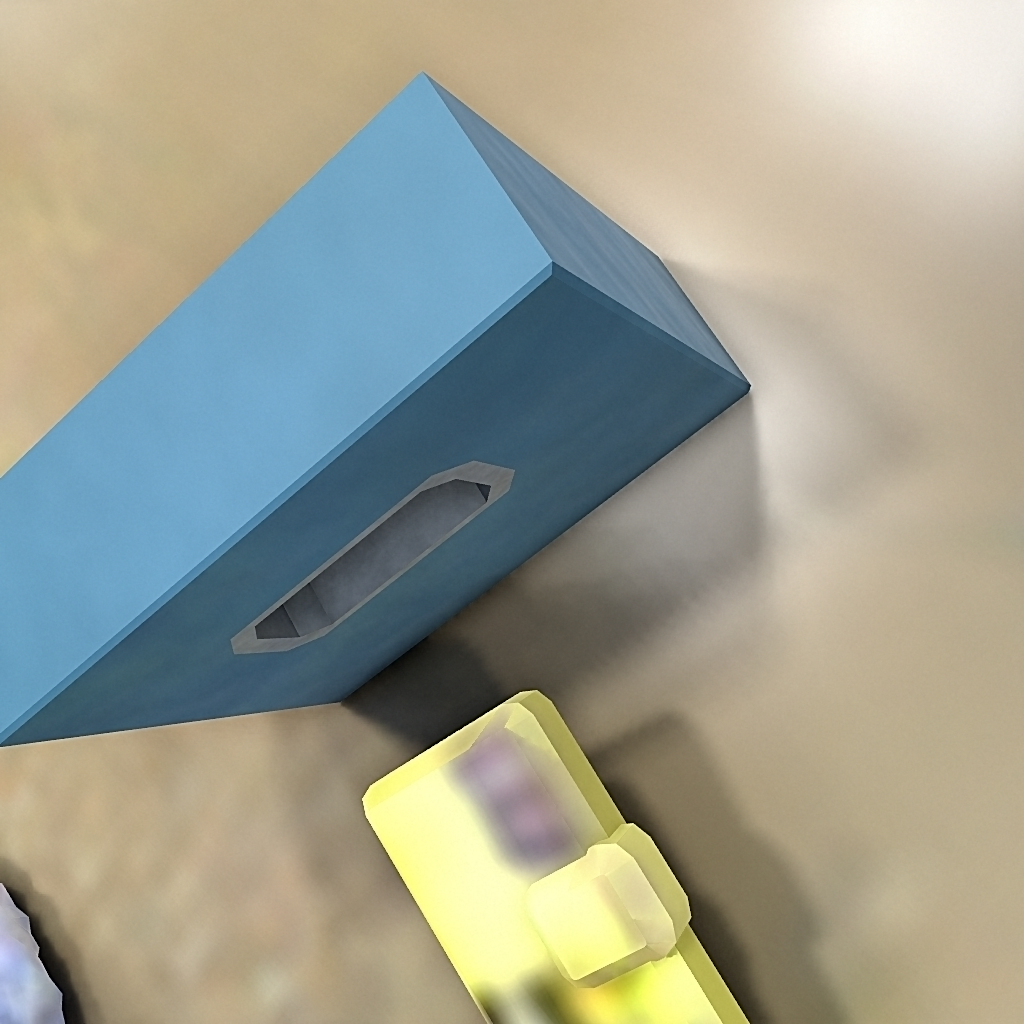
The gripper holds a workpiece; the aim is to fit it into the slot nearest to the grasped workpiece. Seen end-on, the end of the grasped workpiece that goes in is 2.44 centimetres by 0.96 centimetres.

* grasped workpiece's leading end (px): (444, 739)
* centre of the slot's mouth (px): (373, 563)
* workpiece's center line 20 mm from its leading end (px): (541, 900)
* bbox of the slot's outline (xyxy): [255, 479, 491, 639]
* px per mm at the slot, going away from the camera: 3.1
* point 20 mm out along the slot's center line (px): (466, 727)
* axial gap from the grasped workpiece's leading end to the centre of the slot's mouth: 17.9 mm
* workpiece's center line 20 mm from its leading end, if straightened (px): (537, 905)
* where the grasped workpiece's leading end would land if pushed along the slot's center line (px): (368, 602)

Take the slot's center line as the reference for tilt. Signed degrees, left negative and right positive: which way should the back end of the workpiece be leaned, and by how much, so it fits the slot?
-1.7°

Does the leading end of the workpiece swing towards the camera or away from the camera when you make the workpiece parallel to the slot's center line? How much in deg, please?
10.5 deg away

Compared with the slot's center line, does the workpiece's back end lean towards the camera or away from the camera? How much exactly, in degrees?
10.5 deg away

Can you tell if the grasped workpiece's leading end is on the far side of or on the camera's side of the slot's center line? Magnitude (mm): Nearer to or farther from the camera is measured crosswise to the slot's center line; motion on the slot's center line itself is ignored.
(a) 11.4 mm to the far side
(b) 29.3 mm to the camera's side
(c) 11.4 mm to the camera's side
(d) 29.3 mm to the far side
a

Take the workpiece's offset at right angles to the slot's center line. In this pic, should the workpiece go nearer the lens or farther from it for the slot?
Nearer

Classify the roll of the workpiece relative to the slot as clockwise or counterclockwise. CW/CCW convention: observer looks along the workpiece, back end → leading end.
counterclockwise

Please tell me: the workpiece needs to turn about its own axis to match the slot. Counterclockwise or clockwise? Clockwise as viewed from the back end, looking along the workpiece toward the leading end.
clockwise
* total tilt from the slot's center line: 10.7 deg
